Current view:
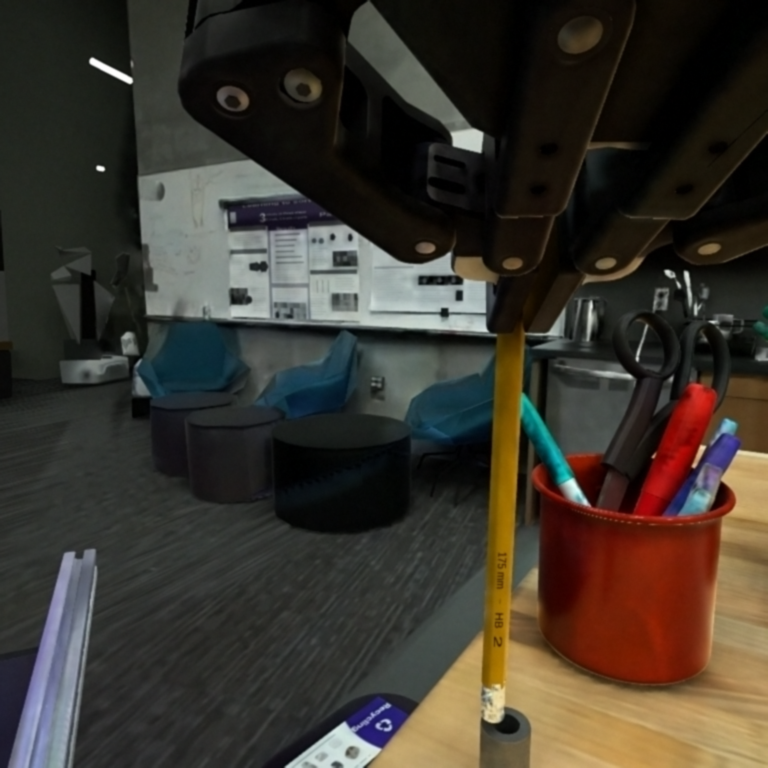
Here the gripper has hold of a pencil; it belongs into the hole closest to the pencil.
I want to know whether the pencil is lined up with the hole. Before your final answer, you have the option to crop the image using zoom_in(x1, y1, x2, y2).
zoom_in(420, 630, 550, 760)
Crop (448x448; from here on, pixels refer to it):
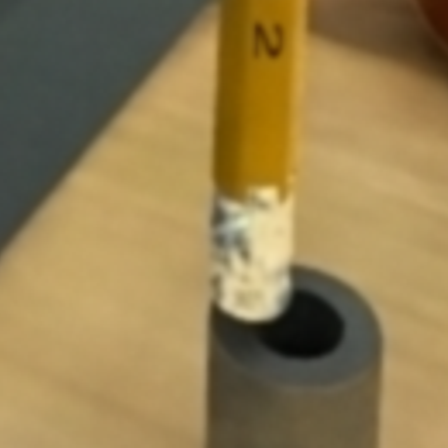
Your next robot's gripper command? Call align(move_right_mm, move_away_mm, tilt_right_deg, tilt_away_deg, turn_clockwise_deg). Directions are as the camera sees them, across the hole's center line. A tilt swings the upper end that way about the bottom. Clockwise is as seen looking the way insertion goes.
align(4.3, 1.6, -1, 1, 0)
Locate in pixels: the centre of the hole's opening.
[295, 322]
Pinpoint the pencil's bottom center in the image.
[249, 290]
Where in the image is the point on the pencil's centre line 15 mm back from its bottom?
[256, 152]
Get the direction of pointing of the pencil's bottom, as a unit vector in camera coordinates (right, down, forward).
[0.00, 0.98, 0.20]
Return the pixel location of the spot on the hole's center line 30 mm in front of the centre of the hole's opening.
[304, 39]
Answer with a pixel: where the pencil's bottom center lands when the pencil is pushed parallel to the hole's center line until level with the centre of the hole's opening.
[248, 328]
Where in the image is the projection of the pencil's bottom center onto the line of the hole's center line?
[296, 285]
